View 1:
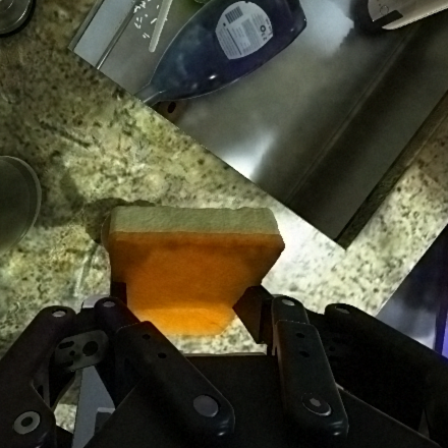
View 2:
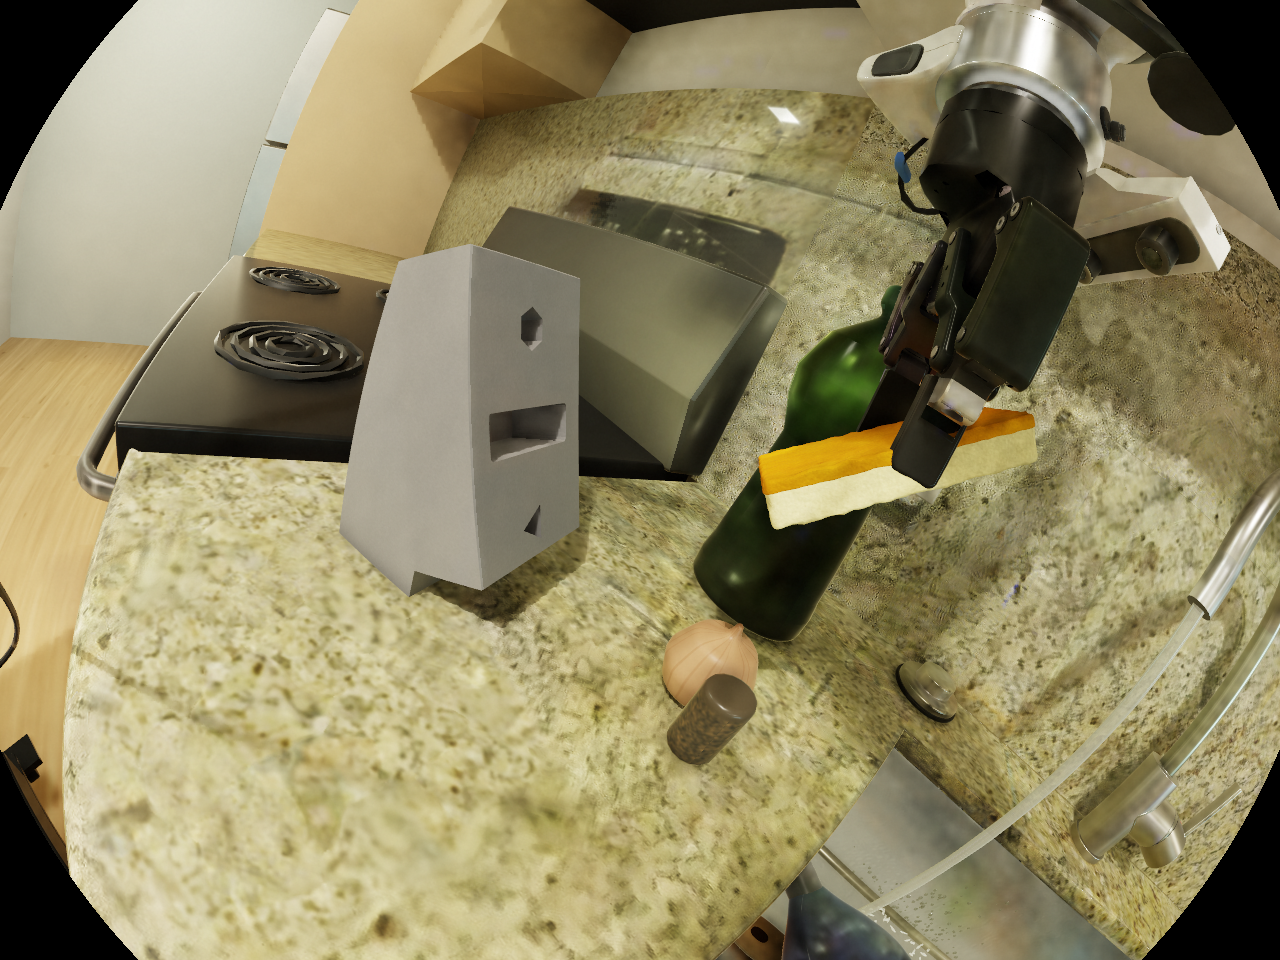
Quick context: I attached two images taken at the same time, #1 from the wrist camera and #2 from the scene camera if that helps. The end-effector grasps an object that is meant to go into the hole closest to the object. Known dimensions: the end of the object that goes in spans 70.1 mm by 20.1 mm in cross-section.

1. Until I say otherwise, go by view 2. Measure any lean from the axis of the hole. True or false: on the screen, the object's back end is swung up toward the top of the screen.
True
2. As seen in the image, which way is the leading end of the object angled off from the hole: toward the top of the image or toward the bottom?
bottom
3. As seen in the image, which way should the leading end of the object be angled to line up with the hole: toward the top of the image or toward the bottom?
top
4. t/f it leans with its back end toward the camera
false
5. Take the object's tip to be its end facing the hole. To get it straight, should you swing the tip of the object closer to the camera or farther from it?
farther
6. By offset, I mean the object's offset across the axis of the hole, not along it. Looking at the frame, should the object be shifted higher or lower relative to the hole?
Higher
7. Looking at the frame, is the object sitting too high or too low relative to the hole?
Too low
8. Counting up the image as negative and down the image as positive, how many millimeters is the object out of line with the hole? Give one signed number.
+17.8 mm
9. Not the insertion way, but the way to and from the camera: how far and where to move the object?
2.2 mm farther from the camera
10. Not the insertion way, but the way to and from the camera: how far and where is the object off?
2.2 mm too close to the camera
